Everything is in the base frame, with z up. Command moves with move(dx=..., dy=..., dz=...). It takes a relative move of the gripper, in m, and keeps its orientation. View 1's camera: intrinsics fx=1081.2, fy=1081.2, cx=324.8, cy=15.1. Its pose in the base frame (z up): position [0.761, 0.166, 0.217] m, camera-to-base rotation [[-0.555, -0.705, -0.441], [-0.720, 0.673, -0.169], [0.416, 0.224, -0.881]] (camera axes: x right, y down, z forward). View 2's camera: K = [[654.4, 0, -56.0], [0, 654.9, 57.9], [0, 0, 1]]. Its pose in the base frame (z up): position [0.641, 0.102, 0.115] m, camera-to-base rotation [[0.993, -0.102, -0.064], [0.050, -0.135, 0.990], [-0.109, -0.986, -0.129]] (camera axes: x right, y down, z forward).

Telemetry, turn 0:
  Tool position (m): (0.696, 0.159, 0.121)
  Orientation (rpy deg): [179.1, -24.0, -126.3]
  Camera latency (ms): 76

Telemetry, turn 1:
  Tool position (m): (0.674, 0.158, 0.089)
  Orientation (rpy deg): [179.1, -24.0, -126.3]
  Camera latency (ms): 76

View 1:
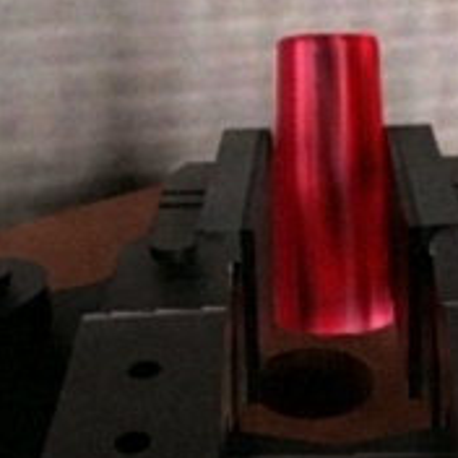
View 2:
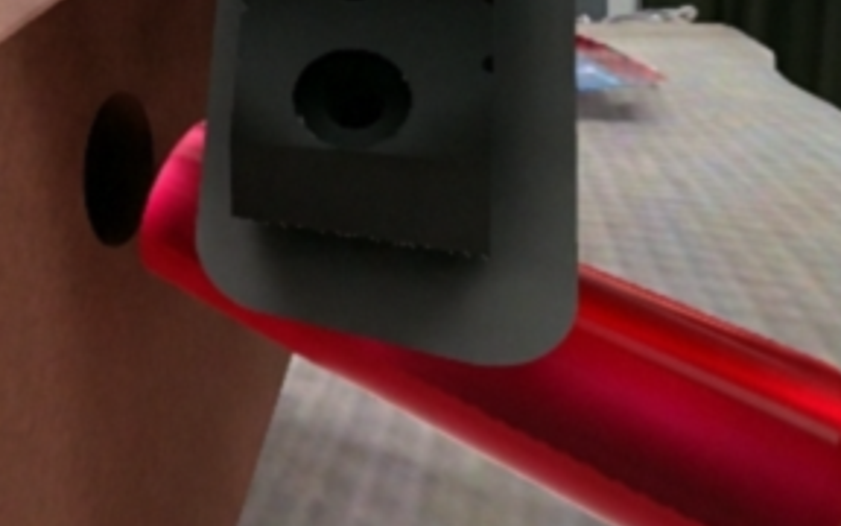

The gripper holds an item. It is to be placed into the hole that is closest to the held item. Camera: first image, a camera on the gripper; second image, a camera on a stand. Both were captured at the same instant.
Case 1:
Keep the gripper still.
move(dx=0.000, dy=0.000, dz=0.000)
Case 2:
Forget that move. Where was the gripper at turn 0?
(0.696, 0.159, 0.121)
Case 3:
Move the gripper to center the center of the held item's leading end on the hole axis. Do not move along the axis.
move(dx=0.002, dy=0.003, dz=0.001)
